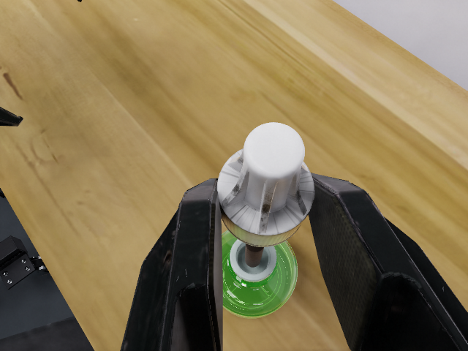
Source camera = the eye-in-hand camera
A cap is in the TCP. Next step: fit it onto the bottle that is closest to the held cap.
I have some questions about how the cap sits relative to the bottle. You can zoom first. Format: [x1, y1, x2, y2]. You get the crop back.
[170, 130, 320, 280]
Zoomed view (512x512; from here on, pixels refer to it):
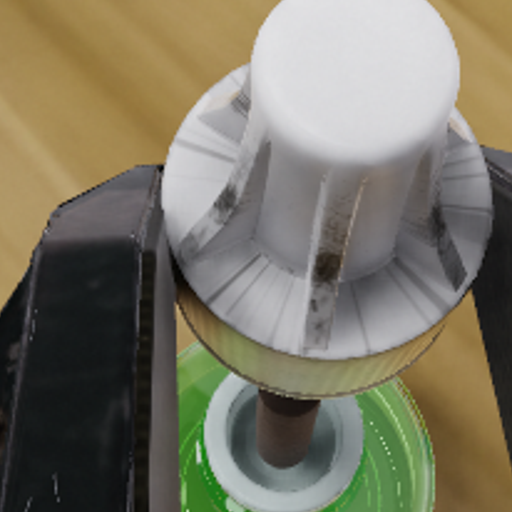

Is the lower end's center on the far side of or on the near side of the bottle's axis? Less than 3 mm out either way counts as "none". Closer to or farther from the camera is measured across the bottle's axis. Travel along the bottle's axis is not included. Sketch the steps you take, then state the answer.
Lower end at x=313, y=252, bottle at x=291, y=383
Gap along the axis ≈ 14.5 mm
Pushed straight on, it lands at x=306, y=298
Its miss has a component of 86.0 px to the far side
Scale that way ≈ 9.05 px/mm
Offset = 86.0 / 9.05 = 9.5 mm
=> far side

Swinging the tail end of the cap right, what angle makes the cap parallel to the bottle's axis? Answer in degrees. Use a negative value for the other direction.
-1

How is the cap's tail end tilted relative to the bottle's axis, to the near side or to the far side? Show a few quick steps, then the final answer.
If it were straight, the cap would be seen about 21° from end-on
It's seen about 17° from end-on
Its tail end leans 21 - 17 = 4° to the near side, so its lower end points to the far side
=> near side

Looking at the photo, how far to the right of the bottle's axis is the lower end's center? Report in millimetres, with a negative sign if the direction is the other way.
0.3

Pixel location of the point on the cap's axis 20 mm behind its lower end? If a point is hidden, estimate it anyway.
x=329, y=182

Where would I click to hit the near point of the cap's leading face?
x=291, y=397

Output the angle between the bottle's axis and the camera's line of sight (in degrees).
14 degrees
